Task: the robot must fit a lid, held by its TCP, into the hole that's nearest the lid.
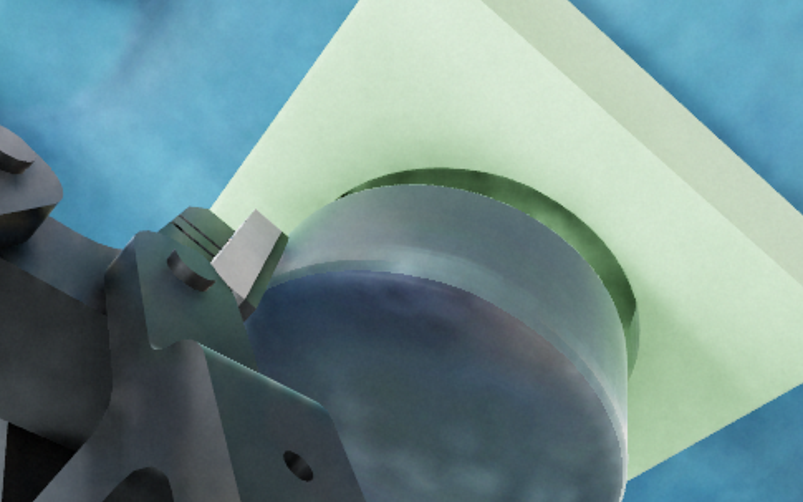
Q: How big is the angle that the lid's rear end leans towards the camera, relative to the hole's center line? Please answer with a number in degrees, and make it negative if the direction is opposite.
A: 0
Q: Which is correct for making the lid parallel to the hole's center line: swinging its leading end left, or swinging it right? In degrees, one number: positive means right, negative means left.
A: -1
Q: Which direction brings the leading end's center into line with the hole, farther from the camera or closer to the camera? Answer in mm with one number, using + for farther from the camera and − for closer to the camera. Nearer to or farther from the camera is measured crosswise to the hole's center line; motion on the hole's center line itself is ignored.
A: 8.1
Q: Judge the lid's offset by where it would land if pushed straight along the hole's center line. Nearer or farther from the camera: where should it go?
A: farther
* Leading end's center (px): (433, 351)
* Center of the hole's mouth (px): (453, 330)
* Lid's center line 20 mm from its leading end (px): (404, 436)
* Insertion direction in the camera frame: [0.23, -0.55, 0.80]
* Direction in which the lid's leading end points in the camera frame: [0.26, -0.54, 0.80]
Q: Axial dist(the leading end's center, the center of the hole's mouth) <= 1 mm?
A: No
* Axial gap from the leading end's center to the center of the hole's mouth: 16.6 mm
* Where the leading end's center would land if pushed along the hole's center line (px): (450, 294)
